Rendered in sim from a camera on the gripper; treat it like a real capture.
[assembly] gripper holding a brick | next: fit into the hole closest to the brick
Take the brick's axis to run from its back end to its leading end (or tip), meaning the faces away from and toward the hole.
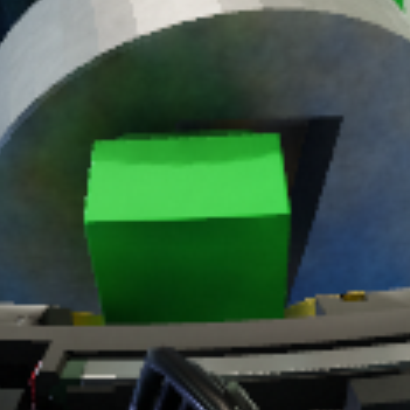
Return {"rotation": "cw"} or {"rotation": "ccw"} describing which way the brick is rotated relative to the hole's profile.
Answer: {"rotation": "ccw"}
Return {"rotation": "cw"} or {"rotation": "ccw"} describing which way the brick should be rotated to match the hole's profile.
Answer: {"rotation": "cw"}
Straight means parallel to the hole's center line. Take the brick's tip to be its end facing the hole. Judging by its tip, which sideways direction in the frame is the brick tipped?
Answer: Right
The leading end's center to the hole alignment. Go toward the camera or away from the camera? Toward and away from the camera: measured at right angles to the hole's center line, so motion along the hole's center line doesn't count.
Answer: away
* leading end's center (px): (193, 240)
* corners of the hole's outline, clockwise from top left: (176, 120), (343, 116), (279, 329), (145, 339)
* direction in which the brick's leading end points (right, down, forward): [0.02, -0.53, 0.85]
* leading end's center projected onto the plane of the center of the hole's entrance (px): (191, 230)
